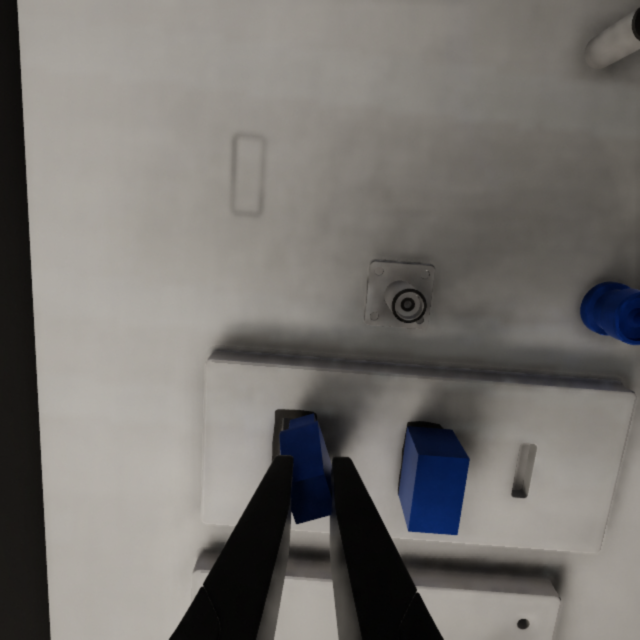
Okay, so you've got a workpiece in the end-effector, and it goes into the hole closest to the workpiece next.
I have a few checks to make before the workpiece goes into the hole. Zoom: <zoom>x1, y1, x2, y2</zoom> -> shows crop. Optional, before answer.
<zoom>230, 390, 400, 560</zoom>
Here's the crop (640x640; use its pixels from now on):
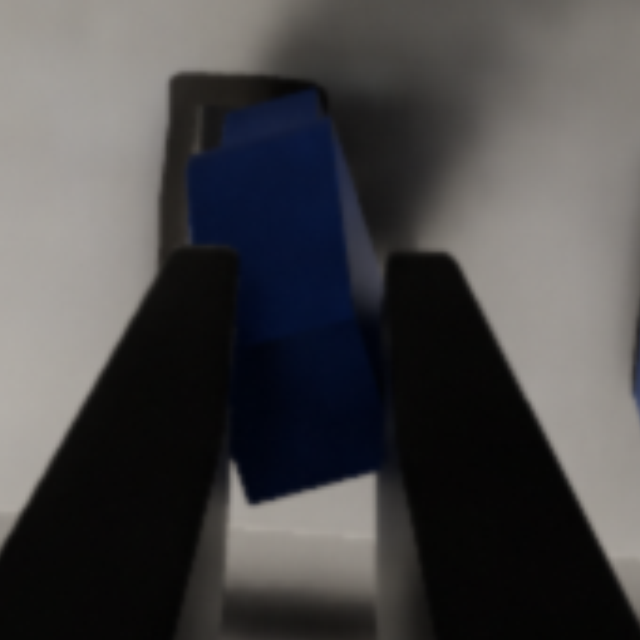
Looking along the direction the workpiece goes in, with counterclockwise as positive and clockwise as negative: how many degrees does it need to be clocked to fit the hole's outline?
-21°
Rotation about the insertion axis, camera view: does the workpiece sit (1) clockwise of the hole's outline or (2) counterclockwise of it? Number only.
2
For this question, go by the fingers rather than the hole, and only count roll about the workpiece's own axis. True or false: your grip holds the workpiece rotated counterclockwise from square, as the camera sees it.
True
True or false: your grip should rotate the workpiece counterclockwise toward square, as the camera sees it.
False
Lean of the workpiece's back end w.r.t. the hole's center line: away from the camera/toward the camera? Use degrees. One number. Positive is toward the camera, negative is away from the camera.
3
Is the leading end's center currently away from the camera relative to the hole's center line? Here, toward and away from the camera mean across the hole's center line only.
No
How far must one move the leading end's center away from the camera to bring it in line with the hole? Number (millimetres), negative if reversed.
3
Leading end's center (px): (307, 216)
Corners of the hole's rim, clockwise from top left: (195, 103), (298, 111), (278, 353), (178, 345)
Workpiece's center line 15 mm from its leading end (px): (304, 320)
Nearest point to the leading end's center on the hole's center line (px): (234, 251)
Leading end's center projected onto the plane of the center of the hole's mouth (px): (309, 195)
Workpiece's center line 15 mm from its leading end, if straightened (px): (301, 330)
